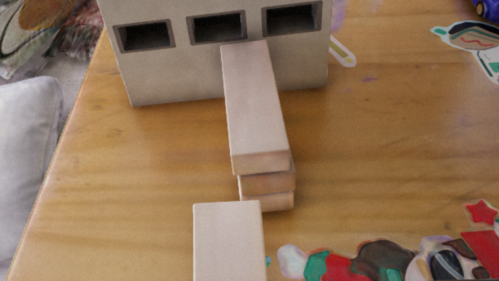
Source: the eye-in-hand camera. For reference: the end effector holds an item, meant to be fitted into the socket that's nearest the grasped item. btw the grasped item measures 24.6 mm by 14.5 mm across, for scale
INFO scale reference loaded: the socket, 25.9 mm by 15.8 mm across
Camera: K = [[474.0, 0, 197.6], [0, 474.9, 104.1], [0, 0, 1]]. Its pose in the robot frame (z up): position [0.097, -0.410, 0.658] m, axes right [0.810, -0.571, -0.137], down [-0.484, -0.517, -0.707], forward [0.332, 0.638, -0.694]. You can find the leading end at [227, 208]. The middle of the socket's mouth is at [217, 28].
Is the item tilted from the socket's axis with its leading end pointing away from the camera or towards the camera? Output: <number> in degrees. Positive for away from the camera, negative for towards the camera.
-10
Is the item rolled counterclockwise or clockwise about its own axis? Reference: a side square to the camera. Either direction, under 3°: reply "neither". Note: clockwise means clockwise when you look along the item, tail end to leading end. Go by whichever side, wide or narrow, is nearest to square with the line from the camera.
neither
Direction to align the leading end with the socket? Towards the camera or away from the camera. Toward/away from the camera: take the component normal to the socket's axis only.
towards
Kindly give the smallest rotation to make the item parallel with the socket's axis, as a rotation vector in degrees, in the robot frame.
[-8, 6, 1]
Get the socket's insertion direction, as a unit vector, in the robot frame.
[0.57, 0.82, 0.00]
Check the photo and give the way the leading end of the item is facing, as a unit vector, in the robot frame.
[0.58, 0.80, 0.18]
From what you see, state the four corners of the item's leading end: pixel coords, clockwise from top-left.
[192, 202], [260, 199], [260, 214], [196, 217]
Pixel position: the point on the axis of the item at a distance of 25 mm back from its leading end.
[230, 277]
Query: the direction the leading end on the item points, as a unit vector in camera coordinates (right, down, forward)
[-0.01, -0.82, 0.58]
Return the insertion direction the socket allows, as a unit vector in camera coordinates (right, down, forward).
[-0.01, -0.70, 0.71]
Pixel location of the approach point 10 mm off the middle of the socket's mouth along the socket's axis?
[217, 39]
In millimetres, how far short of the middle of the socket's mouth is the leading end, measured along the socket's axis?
106.8 mm
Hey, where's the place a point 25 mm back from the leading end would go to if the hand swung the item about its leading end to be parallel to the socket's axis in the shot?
[231, 272]
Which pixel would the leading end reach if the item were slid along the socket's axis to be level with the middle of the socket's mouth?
[217, 38]
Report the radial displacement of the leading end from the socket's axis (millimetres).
6.4 mm
